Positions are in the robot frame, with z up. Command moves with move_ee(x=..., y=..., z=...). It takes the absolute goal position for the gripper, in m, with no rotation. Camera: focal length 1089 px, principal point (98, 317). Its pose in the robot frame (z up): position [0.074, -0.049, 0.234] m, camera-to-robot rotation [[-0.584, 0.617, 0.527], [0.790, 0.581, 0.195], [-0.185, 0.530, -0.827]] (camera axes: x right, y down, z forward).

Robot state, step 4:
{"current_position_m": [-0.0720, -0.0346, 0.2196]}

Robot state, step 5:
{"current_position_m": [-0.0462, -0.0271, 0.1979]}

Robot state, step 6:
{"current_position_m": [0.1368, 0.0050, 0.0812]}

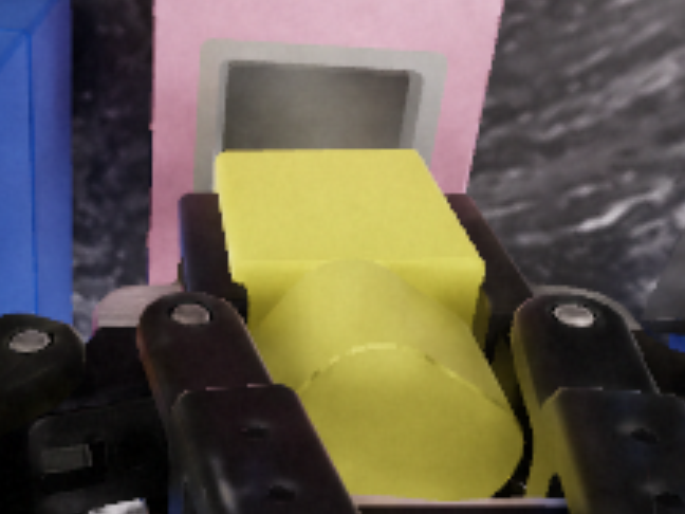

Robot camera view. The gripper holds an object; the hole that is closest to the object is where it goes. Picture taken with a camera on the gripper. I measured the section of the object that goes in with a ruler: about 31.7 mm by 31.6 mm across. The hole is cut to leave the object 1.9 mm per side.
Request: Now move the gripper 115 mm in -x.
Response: move_ee(x=0.0218, y=0.0050, z=0.0812)
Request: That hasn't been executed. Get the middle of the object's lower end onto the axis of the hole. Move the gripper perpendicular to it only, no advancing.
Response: move_ee(x=0.1362, y=0.0035, z=0.0812)
